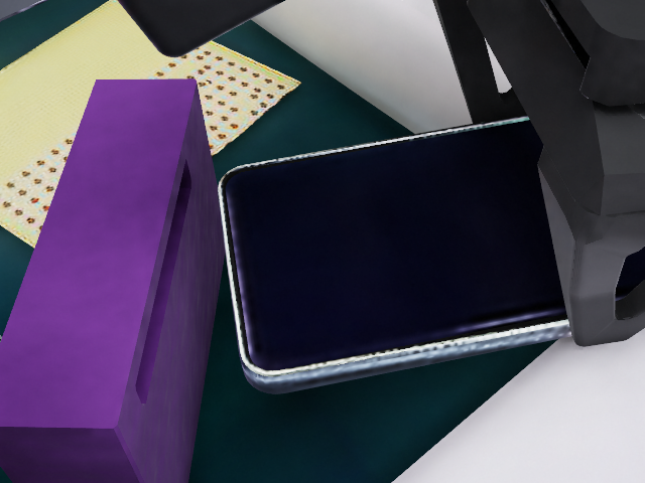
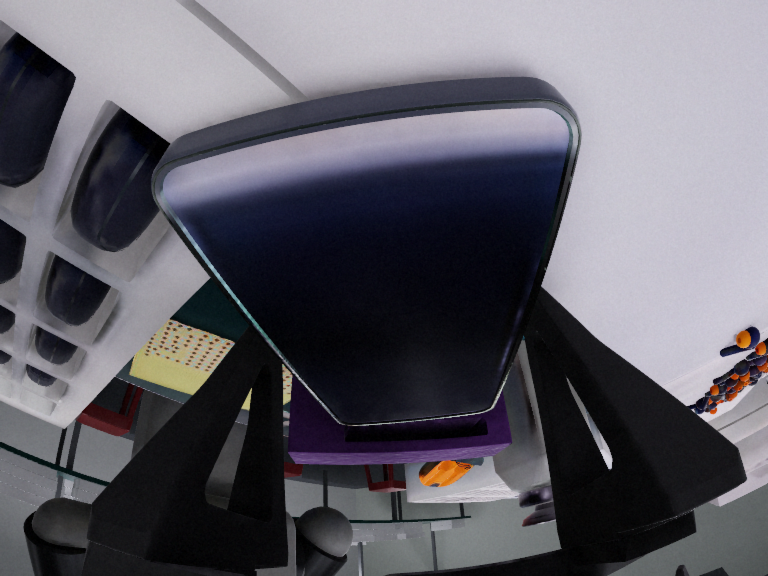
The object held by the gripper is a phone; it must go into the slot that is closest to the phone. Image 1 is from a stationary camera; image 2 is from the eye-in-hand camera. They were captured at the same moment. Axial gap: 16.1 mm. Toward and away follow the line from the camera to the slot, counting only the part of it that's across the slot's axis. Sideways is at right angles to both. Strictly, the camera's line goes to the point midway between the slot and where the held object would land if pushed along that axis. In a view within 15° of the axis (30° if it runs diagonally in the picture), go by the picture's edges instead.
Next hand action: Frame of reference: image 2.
Tilt the phone's tail end 9.8° to the right and 8.3° further from the camera, pivoting on its leading end. Move the phone 0.0053 m to the right and 0.0027 m nearer to the camera. Then push it straight in.
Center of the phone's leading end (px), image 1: [229, 274]
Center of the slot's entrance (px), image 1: [167, 271]
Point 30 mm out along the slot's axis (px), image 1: [275, 272]
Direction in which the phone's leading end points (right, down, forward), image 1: [-0.98, 0.18, -0.06]
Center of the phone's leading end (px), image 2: [416, 412]
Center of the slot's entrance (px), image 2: [418, 430]
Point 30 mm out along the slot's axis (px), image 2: [428, 413]
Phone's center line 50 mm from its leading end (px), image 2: [408, 378]
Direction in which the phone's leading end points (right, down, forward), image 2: [0.14, 0.57, 0.81]
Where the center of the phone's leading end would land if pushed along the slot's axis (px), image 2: [411, 422]
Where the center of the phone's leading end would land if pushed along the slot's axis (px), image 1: [172, 274]
